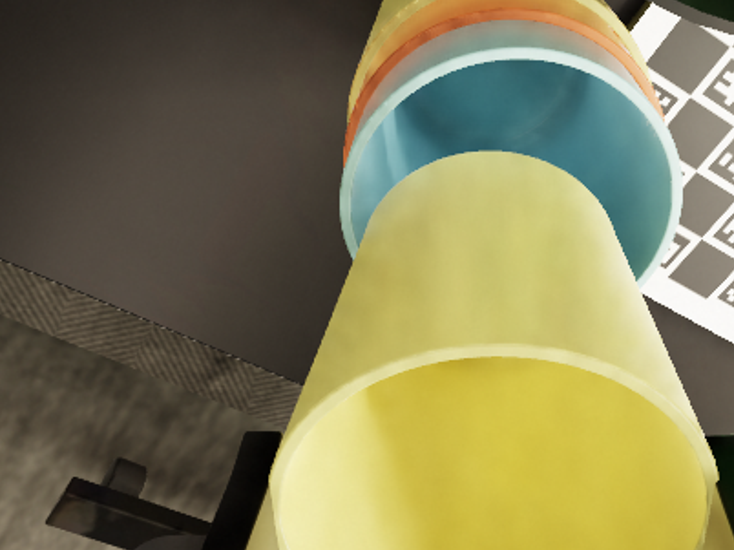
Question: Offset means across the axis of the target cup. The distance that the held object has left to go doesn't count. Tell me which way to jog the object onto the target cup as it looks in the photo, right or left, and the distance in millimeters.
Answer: Right, 6.7 millimeters

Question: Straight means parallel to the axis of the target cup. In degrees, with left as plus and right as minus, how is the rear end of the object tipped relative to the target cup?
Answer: +3°

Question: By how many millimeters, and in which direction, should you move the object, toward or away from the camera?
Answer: 8.0 mm toward the camera
